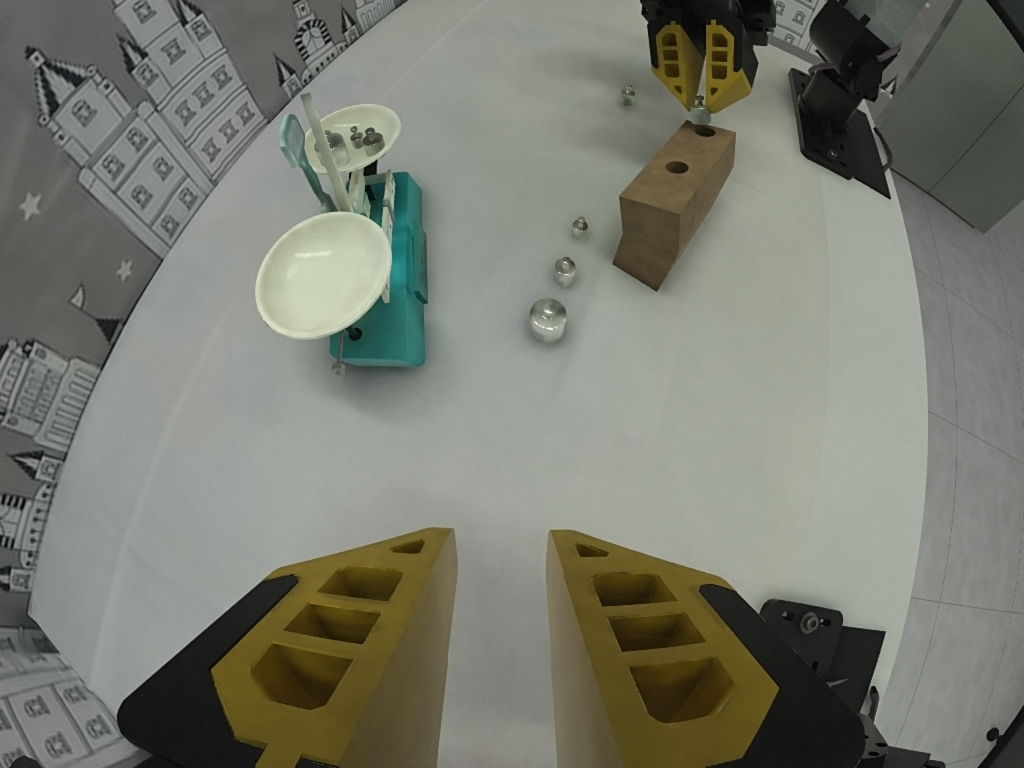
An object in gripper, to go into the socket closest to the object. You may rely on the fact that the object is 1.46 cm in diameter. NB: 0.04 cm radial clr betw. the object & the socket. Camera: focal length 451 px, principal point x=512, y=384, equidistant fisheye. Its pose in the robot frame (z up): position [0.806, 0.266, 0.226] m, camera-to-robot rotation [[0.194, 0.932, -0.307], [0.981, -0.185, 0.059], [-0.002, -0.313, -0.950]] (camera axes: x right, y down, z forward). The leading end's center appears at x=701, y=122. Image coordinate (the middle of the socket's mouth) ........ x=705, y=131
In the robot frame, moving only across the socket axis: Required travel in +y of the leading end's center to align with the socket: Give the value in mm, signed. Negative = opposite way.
0.9
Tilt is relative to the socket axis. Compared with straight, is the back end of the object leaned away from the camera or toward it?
Away from the camera
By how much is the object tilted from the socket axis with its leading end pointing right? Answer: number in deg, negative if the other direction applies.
3
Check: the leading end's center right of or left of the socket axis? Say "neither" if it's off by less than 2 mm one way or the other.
left
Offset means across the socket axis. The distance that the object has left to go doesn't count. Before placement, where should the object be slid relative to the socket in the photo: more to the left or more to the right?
It should be slid more to the right.
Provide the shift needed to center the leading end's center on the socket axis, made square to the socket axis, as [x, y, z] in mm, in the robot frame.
[4.2, 0.9, 1.3]
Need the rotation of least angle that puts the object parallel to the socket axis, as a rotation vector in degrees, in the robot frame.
[3, 13, 4]
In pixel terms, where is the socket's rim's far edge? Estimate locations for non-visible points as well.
x=705, y=127
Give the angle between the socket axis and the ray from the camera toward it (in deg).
62
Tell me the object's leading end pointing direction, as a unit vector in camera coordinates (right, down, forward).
[0.21, 0.69, 0.69]
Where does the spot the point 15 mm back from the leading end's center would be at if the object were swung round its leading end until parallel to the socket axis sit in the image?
x=701, y=105
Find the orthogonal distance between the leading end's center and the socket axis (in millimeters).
4.5
